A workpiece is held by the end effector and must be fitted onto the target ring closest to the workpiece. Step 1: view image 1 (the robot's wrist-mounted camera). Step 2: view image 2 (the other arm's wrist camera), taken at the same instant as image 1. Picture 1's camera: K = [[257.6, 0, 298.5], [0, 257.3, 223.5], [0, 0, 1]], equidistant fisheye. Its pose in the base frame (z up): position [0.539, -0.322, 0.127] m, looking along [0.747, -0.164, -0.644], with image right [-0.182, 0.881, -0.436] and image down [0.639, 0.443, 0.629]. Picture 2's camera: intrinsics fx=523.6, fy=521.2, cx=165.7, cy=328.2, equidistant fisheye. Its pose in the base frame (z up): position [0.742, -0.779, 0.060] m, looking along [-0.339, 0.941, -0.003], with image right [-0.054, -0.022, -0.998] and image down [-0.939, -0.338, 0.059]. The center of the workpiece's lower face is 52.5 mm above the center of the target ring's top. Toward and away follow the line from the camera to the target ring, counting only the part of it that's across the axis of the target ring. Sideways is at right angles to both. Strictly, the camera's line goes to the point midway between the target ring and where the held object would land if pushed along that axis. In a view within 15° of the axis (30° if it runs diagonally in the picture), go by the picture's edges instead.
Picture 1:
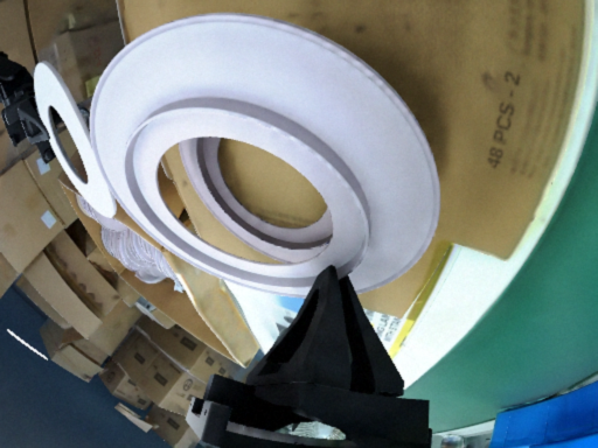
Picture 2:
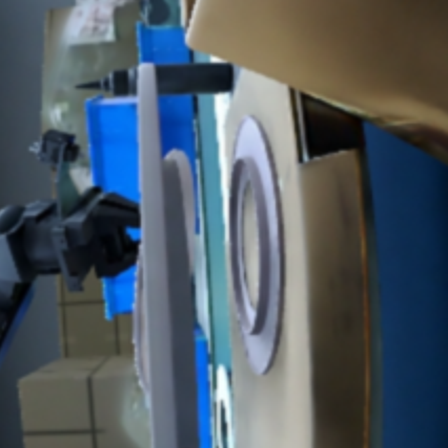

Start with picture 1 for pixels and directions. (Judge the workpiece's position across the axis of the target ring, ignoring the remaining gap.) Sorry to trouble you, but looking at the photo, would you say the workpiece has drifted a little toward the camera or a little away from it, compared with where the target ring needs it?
toward
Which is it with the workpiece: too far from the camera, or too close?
Too close to the camera, 28.2 mm.
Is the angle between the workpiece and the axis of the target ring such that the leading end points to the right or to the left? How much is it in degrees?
15° left
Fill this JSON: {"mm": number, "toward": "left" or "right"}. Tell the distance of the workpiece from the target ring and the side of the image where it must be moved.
{"mm": 2.6, "toward": "left"}
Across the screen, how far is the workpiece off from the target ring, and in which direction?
2.6 mm to the right
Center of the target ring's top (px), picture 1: (262, 183)
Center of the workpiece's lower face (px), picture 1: (238, 213)
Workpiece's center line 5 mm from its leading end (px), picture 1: (235, 221)
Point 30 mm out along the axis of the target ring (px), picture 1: (239, 207)
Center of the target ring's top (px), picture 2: (241, 245)
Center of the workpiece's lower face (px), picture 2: (173, 274)
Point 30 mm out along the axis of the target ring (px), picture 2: (202, 247)
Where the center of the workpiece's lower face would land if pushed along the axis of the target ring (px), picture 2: (239, 271)
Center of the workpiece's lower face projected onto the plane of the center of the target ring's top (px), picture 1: (285, 166)
